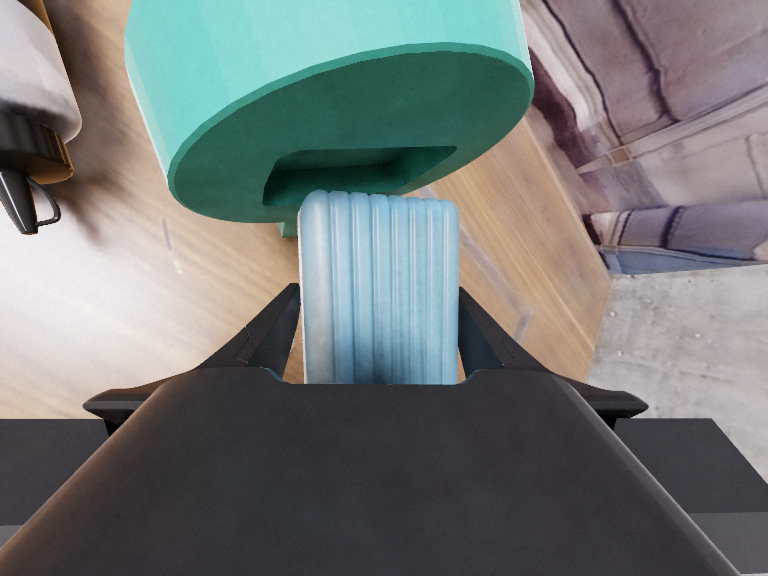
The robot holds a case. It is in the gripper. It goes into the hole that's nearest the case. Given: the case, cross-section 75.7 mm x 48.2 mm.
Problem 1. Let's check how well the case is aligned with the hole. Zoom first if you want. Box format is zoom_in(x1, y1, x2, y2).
zoom_in(190, 60, 520, 390)
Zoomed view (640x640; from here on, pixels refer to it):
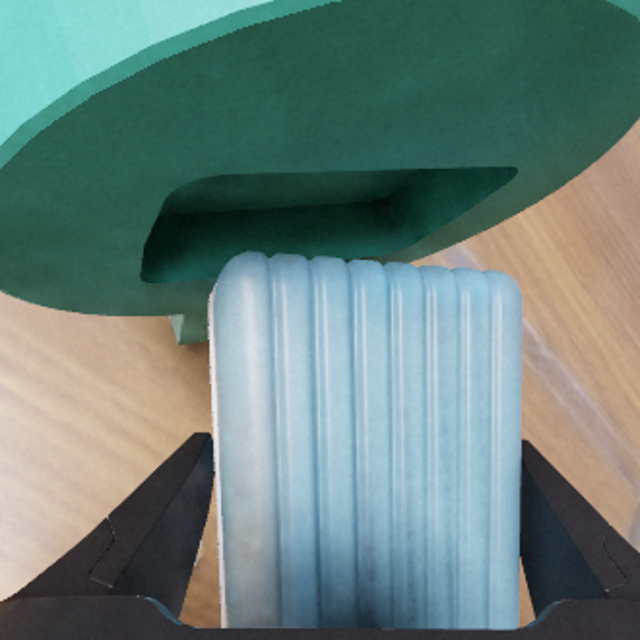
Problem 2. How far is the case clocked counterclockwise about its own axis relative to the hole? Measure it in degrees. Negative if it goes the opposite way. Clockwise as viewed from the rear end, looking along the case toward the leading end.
12
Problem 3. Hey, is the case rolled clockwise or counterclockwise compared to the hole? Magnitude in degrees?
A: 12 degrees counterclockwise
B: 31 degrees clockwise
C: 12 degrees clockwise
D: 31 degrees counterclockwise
A
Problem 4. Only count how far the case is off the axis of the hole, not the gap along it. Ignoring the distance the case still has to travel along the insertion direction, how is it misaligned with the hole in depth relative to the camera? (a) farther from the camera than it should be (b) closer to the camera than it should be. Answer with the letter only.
a
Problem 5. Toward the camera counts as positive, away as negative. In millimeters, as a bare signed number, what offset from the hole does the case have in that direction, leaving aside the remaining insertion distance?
-15.1
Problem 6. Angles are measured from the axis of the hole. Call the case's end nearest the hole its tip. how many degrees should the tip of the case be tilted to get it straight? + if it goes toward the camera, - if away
+2°
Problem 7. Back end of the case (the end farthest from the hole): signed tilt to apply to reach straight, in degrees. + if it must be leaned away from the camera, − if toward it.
2°
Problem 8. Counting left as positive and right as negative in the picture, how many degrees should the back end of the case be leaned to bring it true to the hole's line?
-15°
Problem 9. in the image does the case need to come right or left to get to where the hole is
left
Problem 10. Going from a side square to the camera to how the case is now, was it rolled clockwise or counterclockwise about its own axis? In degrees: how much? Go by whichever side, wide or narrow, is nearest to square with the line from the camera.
Clockwise, 18 degrees
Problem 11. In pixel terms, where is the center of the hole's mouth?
(329,228)
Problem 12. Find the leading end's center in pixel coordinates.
(359,274)
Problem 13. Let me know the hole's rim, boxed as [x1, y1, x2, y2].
[131, 165, 537, 288]
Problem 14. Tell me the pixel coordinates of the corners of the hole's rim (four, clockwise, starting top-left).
(164,176), (537,165), (404,252), (131,288)
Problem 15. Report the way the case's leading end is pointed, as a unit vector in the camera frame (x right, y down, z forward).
[-0.01, -1.00, -0.09]
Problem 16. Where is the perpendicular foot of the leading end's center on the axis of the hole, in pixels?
(340,266)
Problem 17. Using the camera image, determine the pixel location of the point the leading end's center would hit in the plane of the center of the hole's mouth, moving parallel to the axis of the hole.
(350,241)
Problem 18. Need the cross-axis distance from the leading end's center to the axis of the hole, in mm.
15.6 mm
